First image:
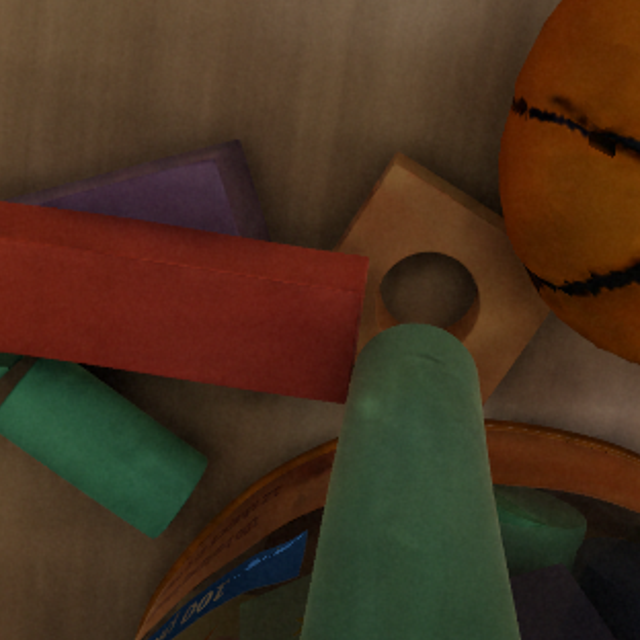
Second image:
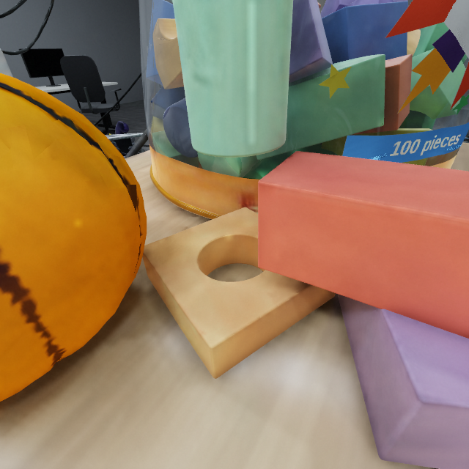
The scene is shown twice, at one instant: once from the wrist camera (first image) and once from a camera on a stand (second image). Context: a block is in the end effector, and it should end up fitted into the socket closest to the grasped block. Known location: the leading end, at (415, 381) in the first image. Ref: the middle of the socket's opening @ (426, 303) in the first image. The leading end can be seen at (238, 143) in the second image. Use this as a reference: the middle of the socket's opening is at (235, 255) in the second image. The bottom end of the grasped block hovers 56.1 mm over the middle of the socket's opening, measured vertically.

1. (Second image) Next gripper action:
Move the block 3 mm left and 1 mm to the near side. Then push it straight in.
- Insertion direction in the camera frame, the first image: [0.06, -0.24, 0.97]
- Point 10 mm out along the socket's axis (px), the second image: (234, 239)
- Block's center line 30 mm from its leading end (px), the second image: (234, 53)
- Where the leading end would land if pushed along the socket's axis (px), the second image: (241, 254)
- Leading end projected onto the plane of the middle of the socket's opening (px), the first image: (419, 309)
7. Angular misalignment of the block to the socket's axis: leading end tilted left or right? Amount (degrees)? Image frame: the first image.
Left, 1.0°
